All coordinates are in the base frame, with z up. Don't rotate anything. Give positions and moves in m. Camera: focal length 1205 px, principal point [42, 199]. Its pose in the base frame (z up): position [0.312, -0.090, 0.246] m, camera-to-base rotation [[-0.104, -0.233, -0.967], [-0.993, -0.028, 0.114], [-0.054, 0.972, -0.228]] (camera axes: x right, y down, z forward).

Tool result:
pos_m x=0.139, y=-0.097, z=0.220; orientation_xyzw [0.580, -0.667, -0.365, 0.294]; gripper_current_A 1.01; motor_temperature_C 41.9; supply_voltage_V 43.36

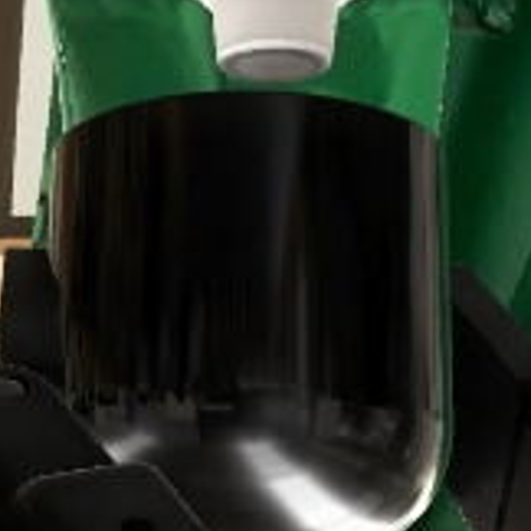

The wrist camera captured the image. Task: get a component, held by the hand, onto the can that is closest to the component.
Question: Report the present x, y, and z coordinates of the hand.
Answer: x=0.139, y=-0.097, z=0.220
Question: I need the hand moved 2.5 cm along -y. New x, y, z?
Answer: x=0.139, y=-0.122, z=0.220
